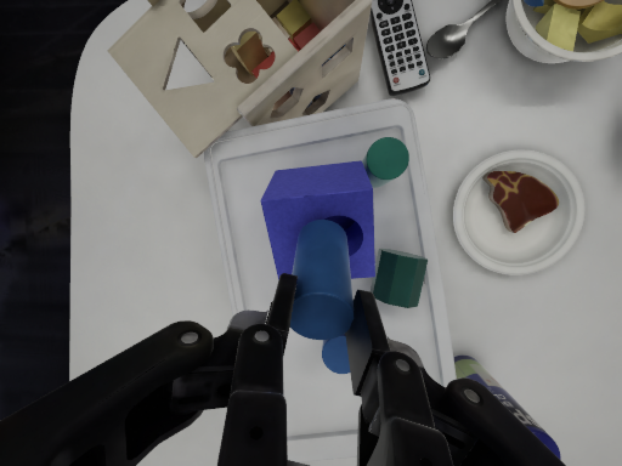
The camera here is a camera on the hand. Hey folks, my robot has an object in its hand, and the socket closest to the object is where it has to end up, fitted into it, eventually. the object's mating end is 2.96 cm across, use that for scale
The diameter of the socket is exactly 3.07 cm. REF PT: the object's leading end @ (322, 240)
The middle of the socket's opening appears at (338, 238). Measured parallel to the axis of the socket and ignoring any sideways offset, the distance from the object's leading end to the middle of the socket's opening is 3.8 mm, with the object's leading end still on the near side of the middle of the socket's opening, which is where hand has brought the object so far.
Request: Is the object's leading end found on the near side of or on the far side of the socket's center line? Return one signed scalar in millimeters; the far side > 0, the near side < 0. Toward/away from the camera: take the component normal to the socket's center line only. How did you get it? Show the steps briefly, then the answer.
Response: Leading end at (322, 240), socket at (338, 238)
Gap along the axis ≈ 3.8 mm
Pushed straight in, it lands at (322, 237)
Its miss has a component of 1.5 px to the near side
Scale that way ≈ 1.42 px/mm
Offset = 1.5 / 1.42 = 1.1 mm
Answer: -1.1
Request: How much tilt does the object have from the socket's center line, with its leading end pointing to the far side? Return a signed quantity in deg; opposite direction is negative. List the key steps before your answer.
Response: If it were straight, the object would be seen about 31° from end-on
It's seen about 34° from end-on
Its rear end leans 34 - 31 = 3° to the far side, so its leading end points to the near side
Answer: -3
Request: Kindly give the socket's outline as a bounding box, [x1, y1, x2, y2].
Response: [313, 215, 363, 258]
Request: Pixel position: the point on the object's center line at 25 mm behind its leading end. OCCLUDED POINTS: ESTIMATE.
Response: (321, 266)
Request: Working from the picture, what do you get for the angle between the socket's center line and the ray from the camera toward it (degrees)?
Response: 30°
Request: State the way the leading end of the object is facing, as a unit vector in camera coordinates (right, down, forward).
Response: [0.05, -0.54, 0.84]
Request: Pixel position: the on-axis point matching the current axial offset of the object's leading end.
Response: (338, 241)
